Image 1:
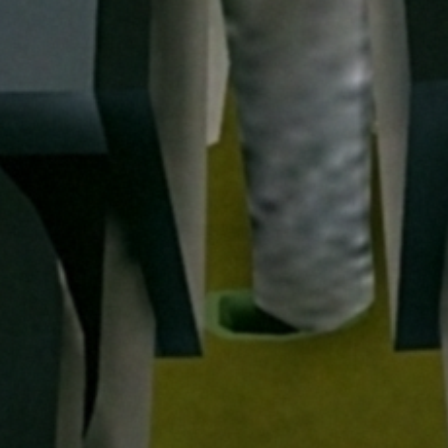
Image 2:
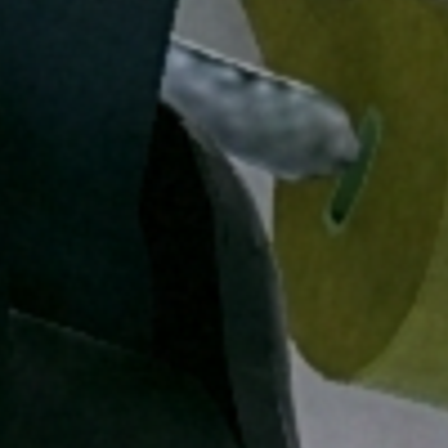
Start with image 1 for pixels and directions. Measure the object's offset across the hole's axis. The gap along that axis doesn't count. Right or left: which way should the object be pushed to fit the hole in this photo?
It should be pushed to the left.
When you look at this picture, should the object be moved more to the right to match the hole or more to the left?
left
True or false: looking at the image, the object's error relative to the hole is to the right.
True
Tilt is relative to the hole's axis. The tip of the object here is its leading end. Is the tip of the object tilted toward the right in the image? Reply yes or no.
no
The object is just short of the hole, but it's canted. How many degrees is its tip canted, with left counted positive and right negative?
+6°
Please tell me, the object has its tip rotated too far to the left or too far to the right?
Too far to the left.
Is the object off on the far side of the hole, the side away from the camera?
No
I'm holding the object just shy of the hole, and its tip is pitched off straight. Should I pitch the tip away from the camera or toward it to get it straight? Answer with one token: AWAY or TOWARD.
TOWARD
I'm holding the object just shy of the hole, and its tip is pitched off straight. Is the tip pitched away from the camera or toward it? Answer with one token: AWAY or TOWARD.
AWAY
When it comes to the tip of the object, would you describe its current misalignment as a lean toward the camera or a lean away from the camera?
Away
